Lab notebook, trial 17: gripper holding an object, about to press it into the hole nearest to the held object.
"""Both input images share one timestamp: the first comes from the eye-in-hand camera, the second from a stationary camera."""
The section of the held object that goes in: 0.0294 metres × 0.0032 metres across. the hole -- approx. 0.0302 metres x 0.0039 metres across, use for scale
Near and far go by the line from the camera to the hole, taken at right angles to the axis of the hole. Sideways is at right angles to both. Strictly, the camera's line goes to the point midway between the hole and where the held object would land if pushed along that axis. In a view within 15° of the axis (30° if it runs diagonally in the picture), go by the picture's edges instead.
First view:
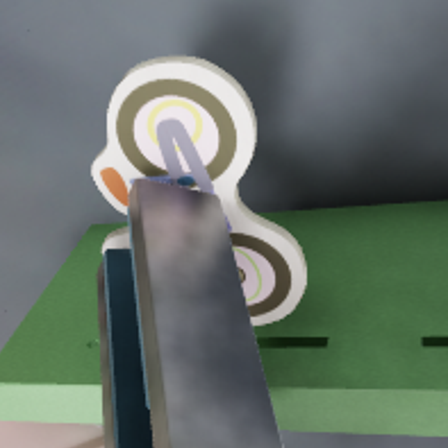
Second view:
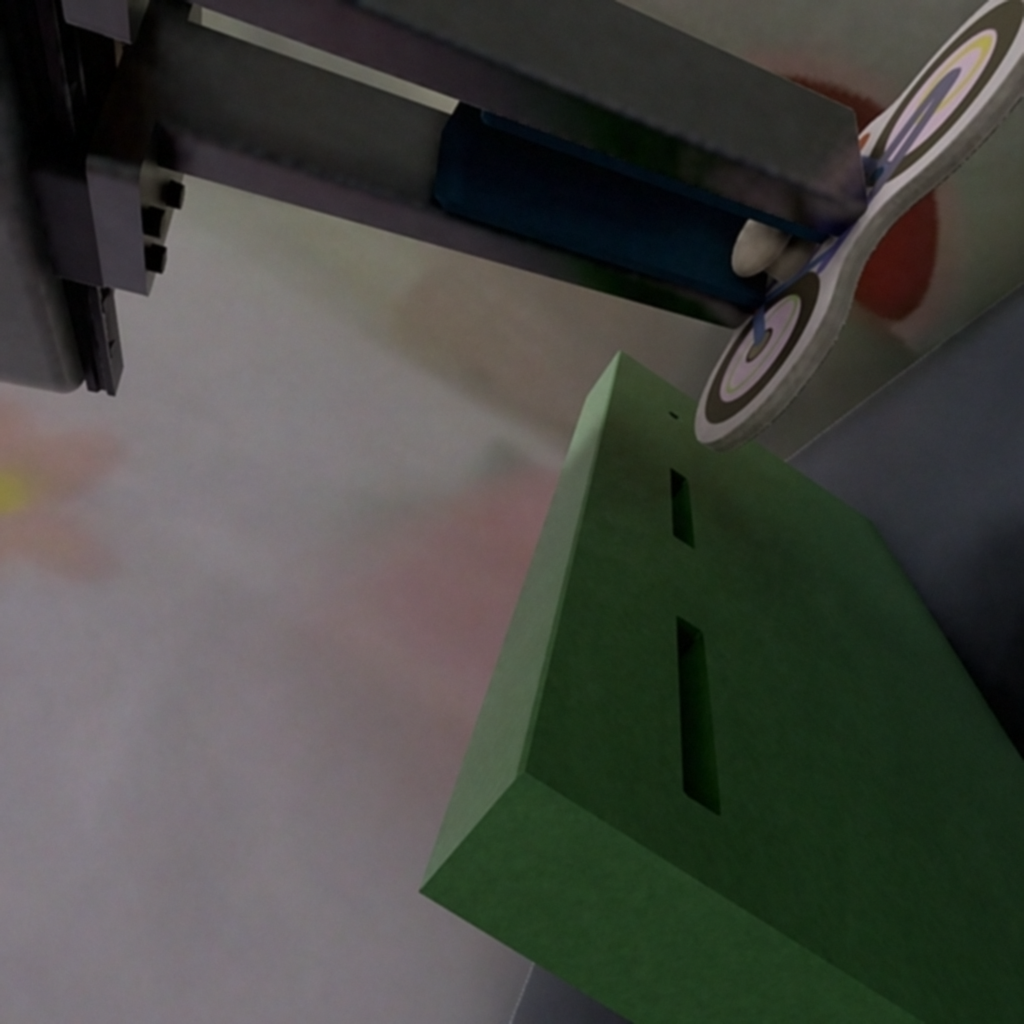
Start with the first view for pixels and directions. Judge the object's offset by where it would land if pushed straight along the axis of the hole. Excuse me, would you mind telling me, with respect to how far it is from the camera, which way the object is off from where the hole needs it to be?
Too near the camera
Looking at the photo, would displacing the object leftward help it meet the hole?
No
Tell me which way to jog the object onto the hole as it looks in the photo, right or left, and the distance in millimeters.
Right, 1.6 millimeters
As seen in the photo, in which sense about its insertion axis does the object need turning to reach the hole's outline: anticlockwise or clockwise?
clockwise
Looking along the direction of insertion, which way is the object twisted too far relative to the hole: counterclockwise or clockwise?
counterclockwise
